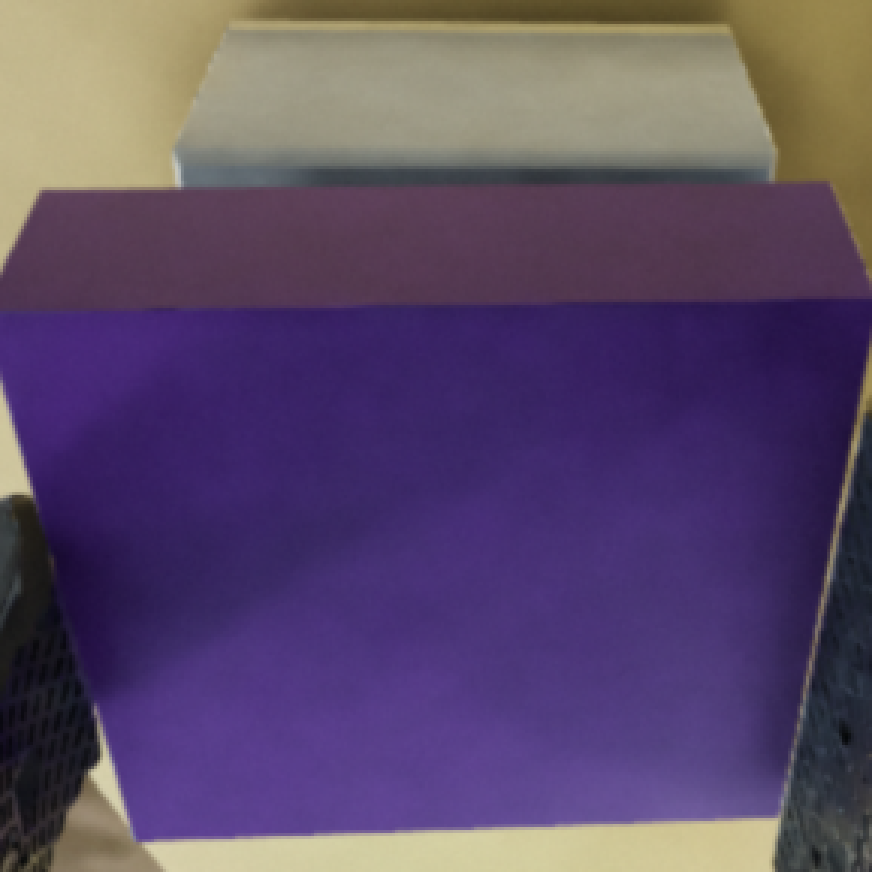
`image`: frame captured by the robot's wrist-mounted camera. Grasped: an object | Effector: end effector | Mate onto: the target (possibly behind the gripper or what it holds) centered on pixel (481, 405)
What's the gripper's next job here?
Swing the object's rear end 3.2 degrees to the near side, pivoting on its leading end. Move the object 2.5 mm right and 0.8 mm to the far side. Then push it straight on.

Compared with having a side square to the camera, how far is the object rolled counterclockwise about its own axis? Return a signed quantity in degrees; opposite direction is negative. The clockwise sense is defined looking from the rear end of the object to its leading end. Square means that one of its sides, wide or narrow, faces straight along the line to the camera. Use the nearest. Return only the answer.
2.4

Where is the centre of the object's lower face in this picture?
[454, 476]

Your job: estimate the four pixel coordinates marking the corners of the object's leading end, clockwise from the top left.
[39, 187], [832, 180], [753, 684], [164, 703]

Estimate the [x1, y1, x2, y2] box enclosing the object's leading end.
[39, 180, 832, 703]

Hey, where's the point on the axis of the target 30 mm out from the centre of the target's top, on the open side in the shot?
[477, 607]

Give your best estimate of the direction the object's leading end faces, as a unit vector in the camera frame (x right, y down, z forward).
[-0.06, -0.60, 0.80]

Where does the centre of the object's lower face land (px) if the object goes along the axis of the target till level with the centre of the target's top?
[457, 399]
